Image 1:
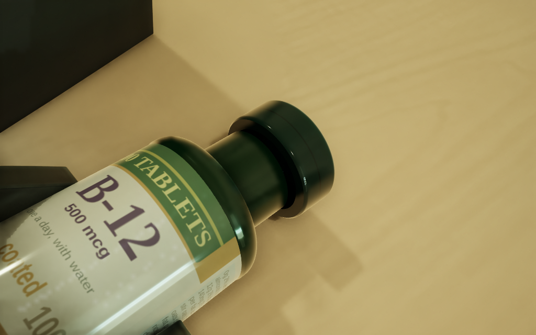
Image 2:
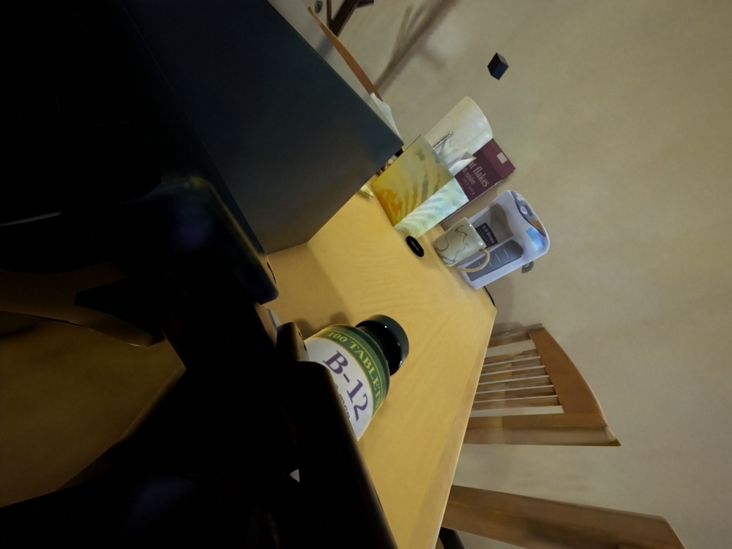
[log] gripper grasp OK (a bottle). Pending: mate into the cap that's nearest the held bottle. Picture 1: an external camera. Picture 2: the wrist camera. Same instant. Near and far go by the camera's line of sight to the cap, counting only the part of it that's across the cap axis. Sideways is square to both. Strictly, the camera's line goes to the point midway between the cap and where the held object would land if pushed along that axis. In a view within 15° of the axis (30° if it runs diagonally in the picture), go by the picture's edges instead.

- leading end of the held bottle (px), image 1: (255, 171)
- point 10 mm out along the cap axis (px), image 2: (365, 356)
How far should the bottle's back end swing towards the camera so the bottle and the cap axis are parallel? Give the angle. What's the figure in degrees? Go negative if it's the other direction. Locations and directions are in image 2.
-1
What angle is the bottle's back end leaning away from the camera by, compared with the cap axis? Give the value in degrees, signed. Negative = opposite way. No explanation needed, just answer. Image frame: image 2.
-1
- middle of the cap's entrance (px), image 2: (373, 349)
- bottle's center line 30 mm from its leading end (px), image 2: (342, 373)
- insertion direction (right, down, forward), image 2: [0.49, -0.13, 0.86]
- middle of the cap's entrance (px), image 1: (263, 170)
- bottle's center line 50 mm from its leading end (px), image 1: (129, 252)
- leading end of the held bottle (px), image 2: (368, 348)
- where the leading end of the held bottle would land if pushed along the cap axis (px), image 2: (369, 348)
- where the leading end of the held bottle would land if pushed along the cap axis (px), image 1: (258, 169)
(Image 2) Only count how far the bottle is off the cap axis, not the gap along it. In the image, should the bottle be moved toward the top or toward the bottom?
Bottom
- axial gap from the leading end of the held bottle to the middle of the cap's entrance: 1.1 mm
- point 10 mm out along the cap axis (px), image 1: (241, 184)
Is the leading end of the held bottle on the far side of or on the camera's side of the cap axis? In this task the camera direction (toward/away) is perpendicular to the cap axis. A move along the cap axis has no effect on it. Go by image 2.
far side
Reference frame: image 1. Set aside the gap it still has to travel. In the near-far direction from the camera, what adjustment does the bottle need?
Move it nearer the camera.
